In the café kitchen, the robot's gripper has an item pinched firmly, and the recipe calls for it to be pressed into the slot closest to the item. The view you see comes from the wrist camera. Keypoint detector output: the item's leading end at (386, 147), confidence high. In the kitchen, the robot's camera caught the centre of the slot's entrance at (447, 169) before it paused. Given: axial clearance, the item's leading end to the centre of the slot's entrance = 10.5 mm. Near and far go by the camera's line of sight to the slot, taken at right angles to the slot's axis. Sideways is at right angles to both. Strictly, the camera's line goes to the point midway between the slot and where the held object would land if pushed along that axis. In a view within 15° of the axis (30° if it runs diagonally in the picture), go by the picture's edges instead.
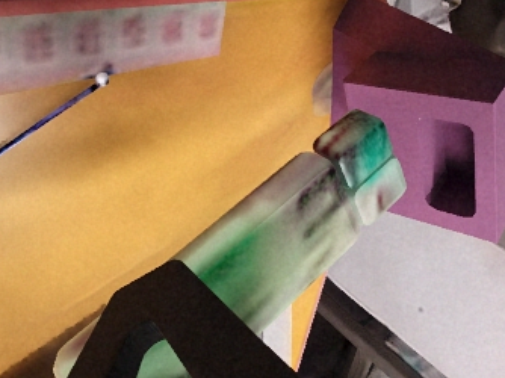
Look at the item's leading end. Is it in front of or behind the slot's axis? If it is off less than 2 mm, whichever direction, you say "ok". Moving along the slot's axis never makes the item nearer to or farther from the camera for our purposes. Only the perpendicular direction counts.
In front

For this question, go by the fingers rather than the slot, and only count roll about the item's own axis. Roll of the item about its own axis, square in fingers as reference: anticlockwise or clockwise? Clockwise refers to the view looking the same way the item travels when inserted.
Clockwise

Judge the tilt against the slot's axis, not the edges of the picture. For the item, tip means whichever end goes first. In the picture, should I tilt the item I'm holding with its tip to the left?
Yes

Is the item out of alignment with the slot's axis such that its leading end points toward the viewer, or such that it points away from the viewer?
Toward

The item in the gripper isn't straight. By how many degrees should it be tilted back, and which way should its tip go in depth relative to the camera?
18°, tip away from the camera

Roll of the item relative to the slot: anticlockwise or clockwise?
Anticlockwise

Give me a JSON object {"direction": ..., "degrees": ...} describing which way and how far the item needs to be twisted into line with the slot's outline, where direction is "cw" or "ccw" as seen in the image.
{"direction": "cw", "degrees": 2}

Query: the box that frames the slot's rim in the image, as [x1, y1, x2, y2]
[415, 115, 477, 221]

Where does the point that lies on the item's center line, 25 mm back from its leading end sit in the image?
(314, 211)

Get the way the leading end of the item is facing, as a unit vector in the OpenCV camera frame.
[0.73, -0.57, 0.38]

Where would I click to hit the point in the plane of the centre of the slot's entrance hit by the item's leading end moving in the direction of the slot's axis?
(404, 126)
